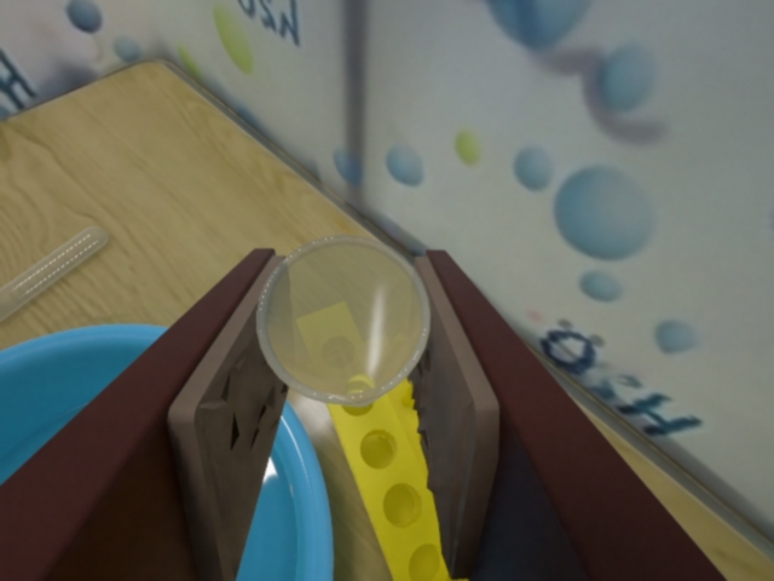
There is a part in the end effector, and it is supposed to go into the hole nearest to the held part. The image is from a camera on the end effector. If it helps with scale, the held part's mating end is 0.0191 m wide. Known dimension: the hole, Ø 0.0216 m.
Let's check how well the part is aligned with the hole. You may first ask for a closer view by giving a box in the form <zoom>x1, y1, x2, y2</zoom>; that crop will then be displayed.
<zoom>310, 330, 440, 460</zoom>
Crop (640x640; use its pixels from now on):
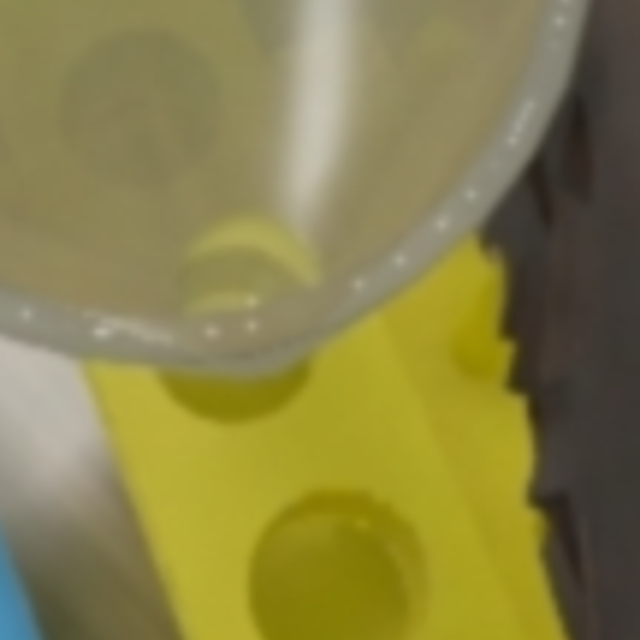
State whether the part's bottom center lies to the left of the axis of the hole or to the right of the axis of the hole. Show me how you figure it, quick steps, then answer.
Bottom at [251, 295], hole at [234, 332]
Gap along the axis ≈ 4.6 mm
Pushed straight in, it lands at [250, 304]
Its miss has a component of 15.0 px right
Scale that way ≈ 7.99 px/mm
Offset = 15.0 / 7.99 = 1.9 mm
So: right
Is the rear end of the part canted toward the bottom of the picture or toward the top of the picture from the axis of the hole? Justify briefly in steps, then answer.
Bottom at [251, 295]
50 mm back along its center line: [246, 273]
If it were straight, that would be at [261, 177]
The difference has a component of 93.8 px toward the bottom of the picture
At about 10.03 px/mm, that's 93.8 / 10.03 = 9.4 mm
Its rear end leans asin(9.4 / 50) = 11° that way, so its bottom points toward the top of the picture
So: down
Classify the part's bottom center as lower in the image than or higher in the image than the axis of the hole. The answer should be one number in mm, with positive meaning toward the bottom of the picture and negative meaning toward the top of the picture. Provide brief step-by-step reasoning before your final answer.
Bottom at [251, 295], hole at [234, 332]
Gap along the axis ≈ 4.6 mm
Pushed straight in, it lands at [250, 304]
Its miss has a component of 28.6 px toward the top of the picture
Scale that way ≈ 8.14 px/mm
Offset = 28.6 / 8.14 = 3.5 mm
So: -3.5
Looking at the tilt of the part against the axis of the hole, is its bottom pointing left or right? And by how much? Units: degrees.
1° right
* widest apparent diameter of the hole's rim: 179 px
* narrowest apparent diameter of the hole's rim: 172 px
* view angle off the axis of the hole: 12°
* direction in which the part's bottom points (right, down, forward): [-0.05, 0.29, 0.96]
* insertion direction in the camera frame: [-0.08, 0.46, 0.88]
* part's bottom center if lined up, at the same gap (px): [235, 324]
